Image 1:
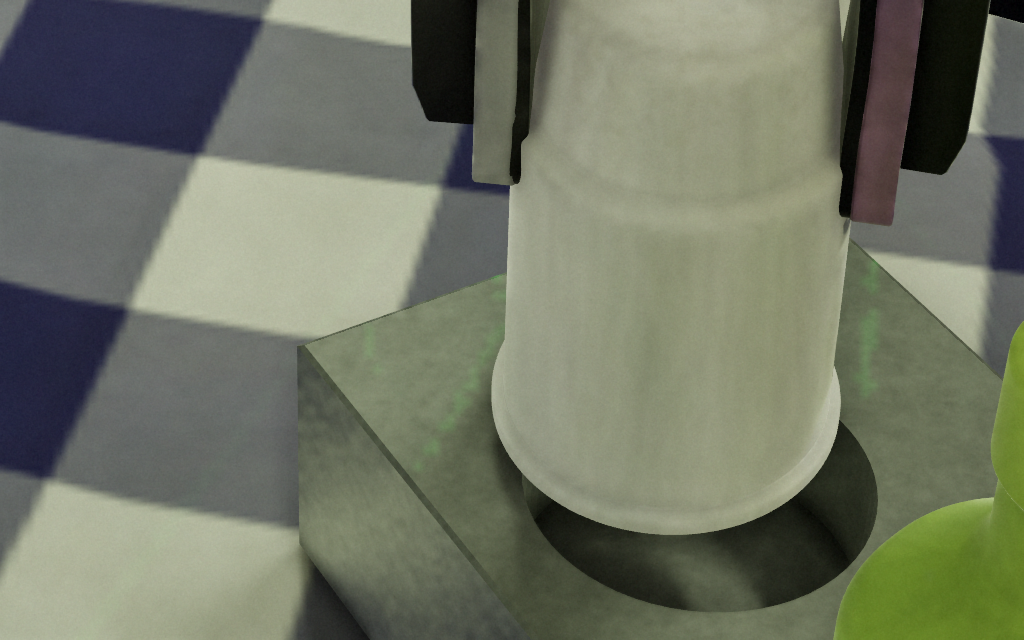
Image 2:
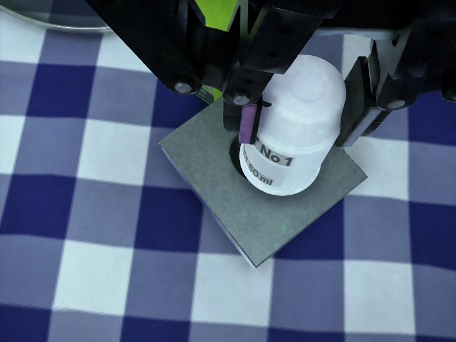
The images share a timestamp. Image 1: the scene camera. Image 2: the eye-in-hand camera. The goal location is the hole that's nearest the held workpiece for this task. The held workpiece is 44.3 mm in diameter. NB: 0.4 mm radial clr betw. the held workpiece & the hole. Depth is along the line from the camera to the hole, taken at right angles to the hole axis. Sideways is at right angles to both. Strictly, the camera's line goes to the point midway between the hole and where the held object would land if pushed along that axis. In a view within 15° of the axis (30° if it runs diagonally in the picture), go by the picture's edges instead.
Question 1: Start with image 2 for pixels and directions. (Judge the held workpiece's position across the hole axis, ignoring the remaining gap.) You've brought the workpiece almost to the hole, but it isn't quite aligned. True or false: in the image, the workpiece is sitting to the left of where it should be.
False
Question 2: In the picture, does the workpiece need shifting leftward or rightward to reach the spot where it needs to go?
It needs shifting leftward.
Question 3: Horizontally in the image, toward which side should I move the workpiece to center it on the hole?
The left.
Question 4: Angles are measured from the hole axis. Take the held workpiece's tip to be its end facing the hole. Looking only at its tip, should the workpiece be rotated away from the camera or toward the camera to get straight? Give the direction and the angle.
Away from the camera, 6°
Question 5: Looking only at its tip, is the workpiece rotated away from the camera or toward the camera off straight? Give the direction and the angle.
Toward the camera, 6°
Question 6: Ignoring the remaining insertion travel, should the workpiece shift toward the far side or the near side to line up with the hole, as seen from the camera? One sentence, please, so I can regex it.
It should shift toward the far side.
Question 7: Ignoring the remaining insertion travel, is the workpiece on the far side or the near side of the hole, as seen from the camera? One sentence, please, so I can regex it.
It is on the near side.
